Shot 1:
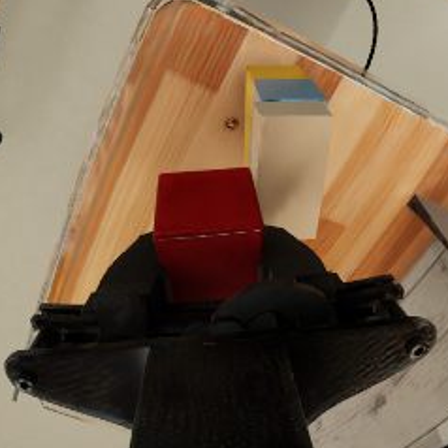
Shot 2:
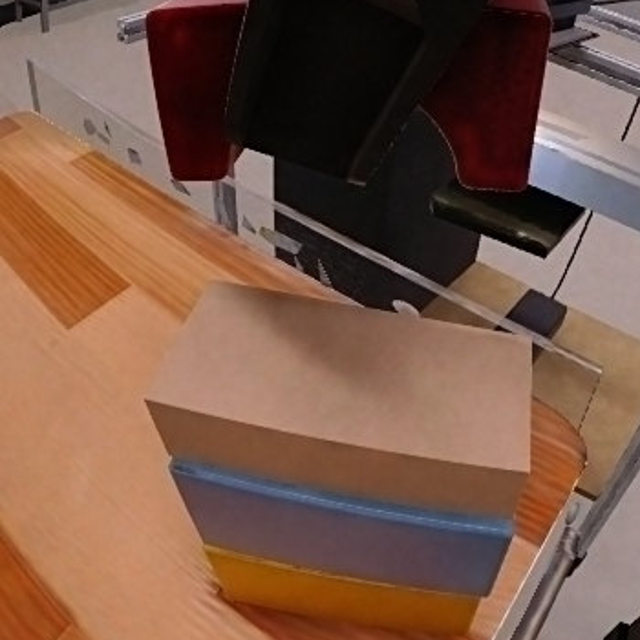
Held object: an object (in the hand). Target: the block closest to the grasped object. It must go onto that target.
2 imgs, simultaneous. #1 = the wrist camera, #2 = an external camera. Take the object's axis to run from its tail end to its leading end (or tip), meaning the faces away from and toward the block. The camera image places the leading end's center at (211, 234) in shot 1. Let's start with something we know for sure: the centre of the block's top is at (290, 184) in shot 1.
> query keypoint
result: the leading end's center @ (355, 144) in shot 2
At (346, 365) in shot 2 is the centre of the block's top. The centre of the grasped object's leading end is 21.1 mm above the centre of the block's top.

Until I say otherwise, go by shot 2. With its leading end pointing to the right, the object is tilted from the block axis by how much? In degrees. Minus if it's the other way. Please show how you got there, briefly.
Leading end at (355, 144)
10 mm back along its center line: (354, 92)
If it were straight, that would be at (360, 93)
The difference has a component of 6.0 px to the left
At about 5.76 px/mm, that's 6.0 / 5.76 = 1.0 mm
Its tail end leans asin(1.0 / 10) = 6° that way, so its leading end points to the right
Answer: +6

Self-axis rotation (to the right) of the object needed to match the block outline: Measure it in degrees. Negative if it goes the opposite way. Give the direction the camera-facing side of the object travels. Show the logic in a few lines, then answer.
Across its leading end, its midline runs from (201, 144) to (523, 154)
Matched to the block, that would run from (207, 138) to (524, 161)
So it's rolled about 5° to the right
Answer: -5

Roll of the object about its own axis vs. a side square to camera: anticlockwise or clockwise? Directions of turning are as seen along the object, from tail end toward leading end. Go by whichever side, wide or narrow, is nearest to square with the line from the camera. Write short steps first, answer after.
Across its leading end, its midline runs from (201, 144) to (523, 154)
Square to the camera, that would run from (191, 159) to (519, 140)
So it's rolled about 11° clockwise
Answer: clockwise

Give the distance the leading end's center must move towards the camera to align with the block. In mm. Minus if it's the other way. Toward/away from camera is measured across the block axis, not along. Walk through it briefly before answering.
Shot 2: leading end at (355, 144), block at (346, 365)
Shot 1: leading end at (211, 234), block at (290, 184)
Let g be the gap along the axis, d the offset away from shot 2's camera, and s the offset to the right in shot 2
s ≈ -0.3 mm
In shot 2 it looks 38.8 mm out along the axis: 0.68 g + 0.73 d = 38.8
In shot 1 it looks -33.0 mm across the axis (right is positive): -0.99 d + 0.15 s = -33.0
Solving: g = 21.3 mm, d = 33.3 mm
Answer: +33.3

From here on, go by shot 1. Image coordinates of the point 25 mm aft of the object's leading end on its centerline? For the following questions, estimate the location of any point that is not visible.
(215, 288)

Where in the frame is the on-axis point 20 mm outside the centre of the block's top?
(301, 213)

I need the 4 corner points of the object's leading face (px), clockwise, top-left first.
(157, 171), (250, 163), (254, 282), (182, 288)

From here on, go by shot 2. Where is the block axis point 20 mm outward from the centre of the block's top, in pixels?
(348, 263)

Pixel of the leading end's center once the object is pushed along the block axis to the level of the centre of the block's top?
(347, 240)

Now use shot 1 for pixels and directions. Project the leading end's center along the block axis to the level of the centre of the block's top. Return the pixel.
(210, 202)
